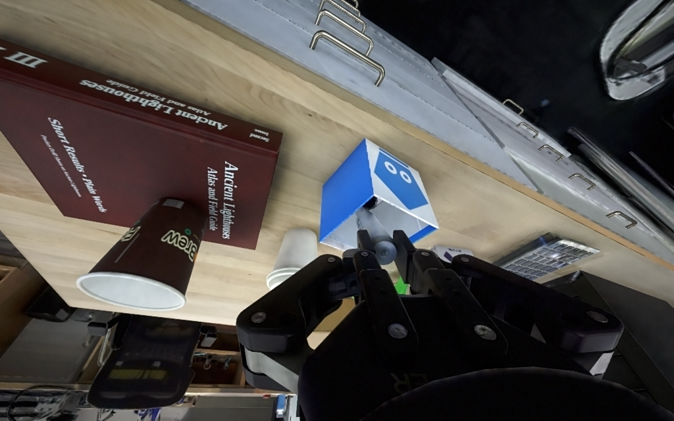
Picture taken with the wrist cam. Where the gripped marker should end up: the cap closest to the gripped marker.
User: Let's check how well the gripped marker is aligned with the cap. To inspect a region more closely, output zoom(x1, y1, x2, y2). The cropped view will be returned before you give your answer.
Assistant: zoom(320, 160, 420, 260)
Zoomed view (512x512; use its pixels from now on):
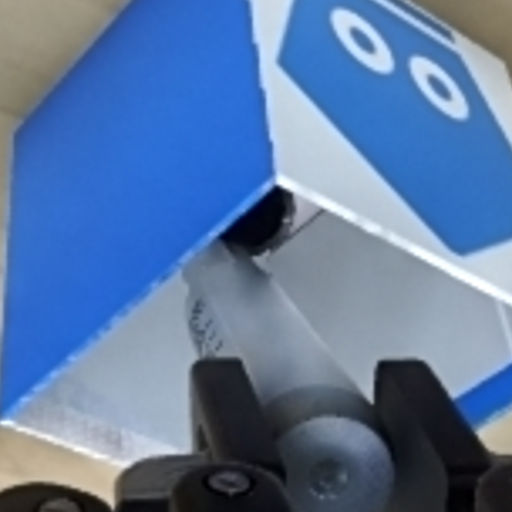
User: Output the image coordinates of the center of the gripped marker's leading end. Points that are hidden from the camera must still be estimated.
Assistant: (217, 273)
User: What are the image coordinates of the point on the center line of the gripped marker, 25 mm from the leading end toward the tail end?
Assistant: (232, 298)
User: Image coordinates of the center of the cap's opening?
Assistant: (247, 209)
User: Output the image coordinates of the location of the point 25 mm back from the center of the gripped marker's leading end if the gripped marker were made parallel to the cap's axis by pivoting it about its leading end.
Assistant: (227, 295)
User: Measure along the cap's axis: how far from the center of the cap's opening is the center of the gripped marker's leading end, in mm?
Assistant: Can't tell exactly when looking along the axis: roughly 0 to 17 mm. A side view would settle it.
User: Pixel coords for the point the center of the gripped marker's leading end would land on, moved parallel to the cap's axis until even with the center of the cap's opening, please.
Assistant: (215, 269)
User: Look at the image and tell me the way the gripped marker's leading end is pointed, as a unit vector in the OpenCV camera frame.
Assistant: [-0.02, -0.20, 0.98]
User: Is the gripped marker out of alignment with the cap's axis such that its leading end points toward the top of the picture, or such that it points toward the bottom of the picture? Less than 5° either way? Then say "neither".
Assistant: neither
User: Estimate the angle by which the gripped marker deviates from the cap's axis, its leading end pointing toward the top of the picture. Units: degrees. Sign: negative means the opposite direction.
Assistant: +1.4
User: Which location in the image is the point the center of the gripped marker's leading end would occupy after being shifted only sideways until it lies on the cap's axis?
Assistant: (249, 212)
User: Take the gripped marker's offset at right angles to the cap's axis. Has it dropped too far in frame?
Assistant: Yes
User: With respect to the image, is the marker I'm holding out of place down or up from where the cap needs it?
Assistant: down
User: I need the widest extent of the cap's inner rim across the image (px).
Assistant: 78 px
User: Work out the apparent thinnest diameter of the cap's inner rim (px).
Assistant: 76 px
